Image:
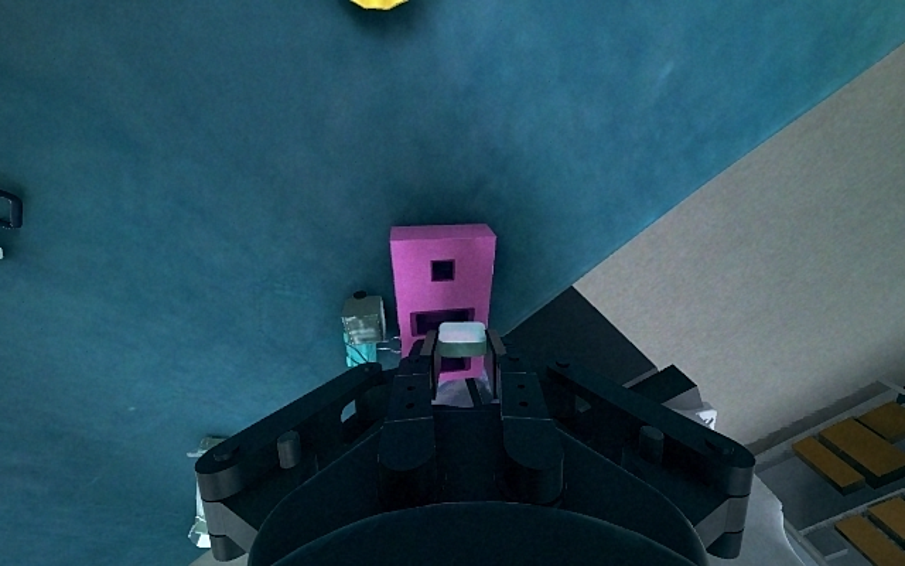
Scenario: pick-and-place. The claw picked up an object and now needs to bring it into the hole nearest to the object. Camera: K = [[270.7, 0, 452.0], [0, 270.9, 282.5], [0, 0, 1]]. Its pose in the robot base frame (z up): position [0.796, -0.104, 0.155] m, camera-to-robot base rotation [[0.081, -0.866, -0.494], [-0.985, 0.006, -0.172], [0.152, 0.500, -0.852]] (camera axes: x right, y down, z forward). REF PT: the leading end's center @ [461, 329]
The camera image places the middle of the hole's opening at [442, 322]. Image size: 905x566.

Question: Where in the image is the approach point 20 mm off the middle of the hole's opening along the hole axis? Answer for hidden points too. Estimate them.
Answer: [447, 344]
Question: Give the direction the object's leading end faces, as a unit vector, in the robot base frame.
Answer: [-0.18, -0.19, -0.97]
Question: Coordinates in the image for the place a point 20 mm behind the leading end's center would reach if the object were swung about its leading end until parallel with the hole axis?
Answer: [468, 352]
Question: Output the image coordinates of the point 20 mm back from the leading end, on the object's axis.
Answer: [462, 347]
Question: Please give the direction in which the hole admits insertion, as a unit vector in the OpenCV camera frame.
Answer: [-0.15, -0.50, 0.85]
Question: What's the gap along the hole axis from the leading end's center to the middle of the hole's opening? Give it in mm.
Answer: 8 mm
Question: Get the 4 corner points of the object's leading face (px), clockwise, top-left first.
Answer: [440, 322], [483, 321], [483, 335], [441, 336]
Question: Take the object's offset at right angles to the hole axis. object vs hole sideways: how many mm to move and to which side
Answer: 10 mm, left
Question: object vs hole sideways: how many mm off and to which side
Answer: 10 mm, right
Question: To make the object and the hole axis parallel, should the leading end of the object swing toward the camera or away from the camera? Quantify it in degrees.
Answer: Toward, 13°
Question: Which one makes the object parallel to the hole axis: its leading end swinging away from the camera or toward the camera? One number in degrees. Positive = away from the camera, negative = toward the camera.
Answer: -13
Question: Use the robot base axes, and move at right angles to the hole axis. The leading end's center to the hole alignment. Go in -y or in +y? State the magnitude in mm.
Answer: +y, 11 mm
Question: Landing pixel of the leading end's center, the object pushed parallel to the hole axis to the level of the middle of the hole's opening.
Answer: [459, 321]
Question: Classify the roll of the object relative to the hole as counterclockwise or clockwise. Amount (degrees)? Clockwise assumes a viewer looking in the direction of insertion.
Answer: Counterclockwise, 2°
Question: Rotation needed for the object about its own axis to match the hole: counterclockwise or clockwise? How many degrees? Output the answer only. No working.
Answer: Clockwise, 2°
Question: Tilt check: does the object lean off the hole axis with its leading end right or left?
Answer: Right
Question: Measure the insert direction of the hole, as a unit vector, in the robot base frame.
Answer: [0.00, 0.00, -1.00]
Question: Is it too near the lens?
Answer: No
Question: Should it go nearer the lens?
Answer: Yes
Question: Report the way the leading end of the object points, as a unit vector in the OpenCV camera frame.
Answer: [0.03, -0.33, 0.94]
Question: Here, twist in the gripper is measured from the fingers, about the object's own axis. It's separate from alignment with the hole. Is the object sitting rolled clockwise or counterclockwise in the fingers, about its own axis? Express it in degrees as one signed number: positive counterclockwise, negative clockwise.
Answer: 0
